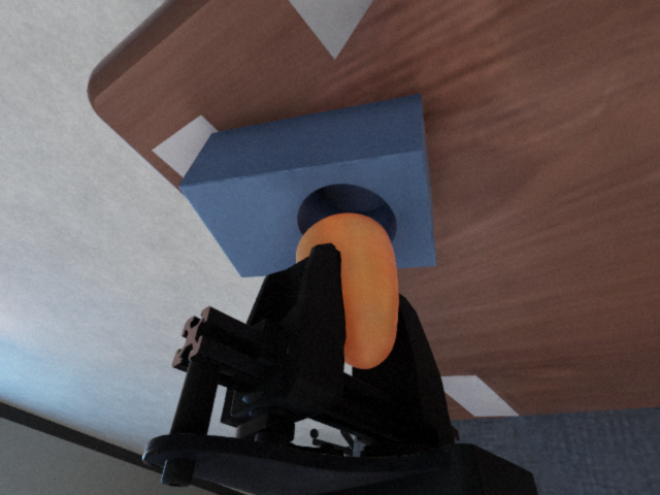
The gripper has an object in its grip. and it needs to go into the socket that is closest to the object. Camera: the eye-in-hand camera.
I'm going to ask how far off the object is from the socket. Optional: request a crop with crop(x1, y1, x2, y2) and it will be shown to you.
crop(150, 110, 470, 430)
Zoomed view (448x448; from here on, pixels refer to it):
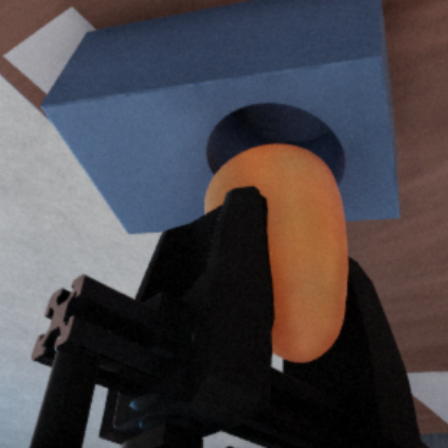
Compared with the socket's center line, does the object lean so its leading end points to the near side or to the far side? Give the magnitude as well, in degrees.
Far side, 8°
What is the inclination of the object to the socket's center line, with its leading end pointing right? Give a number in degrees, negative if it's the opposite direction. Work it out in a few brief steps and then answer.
Leading end at (271, 197)
30 mm back along its center line: (290, 286)
If it were straight, that would be at (255, 295)
The difference has a component of 32.8 px right
At about 4.42 px/mm, that's 32.8 / 4.42 = 7.4 mm
Its rear end leans asin(7.4 / 30) = 14° that way, so its leading end points left
Answer: -14
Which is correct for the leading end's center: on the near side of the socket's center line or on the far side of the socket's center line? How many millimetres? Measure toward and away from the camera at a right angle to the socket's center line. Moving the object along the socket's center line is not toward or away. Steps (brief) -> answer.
Leading end at (271, 197), socket at (275, 160)
Gap along the axis ≈ 9.3 mm
Pushed straight in, it lands at (275, 172)
Its miss has a component of 12.3 px to the far side
Scale that way ≈ 2.57 px/mm
Offset = 12.3 / 2.57 = 4.8 mm
Answer: Far side, 4.8 mm
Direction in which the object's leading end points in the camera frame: [-0.12, -0.65, 0.75]
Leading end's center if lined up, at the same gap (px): (271, 185)
